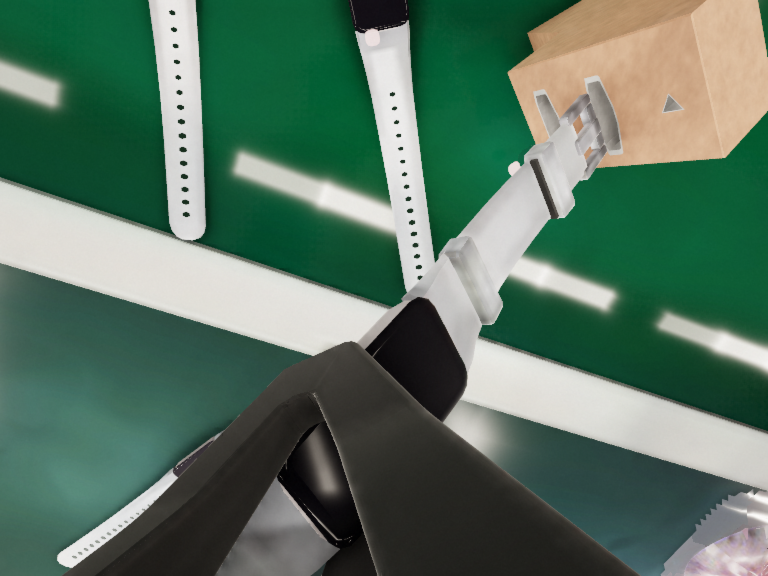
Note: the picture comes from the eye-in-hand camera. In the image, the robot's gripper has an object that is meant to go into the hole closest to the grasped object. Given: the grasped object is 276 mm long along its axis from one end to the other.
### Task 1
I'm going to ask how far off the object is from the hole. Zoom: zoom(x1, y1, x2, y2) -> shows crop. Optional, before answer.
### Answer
zoom(440, 10, 680, 250)
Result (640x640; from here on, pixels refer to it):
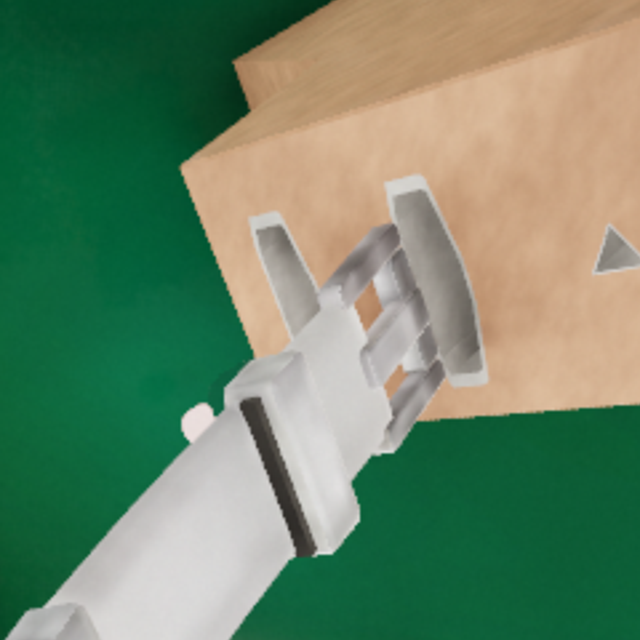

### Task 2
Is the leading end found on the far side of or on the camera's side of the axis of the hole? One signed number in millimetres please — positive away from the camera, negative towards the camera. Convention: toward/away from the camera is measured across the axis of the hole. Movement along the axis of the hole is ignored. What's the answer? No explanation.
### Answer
-1

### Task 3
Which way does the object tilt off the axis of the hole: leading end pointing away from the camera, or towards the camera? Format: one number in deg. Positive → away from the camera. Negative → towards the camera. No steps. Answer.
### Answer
+13

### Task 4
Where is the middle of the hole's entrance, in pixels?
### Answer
[441, 285]

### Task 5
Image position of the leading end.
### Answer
[416, 301]

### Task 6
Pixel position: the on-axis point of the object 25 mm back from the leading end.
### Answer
[332, 400]

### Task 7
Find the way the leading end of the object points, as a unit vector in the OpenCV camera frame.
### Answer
[0.59, -0.60, 0.54]

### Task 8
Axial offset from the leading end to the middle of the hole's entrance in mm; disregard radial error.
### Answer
5 mm

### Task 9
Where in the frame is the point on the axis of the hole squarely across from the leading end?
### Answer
[416, 307]

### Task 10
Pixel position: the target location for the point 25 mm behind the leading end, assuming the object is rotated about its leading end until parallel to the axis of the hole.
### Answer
[287, 417]

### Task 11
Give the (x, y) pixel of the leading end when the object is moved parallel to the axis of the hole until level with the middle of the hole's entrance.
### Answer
[442, 278]

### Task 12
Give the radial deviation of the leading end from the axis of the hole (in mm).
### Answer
1
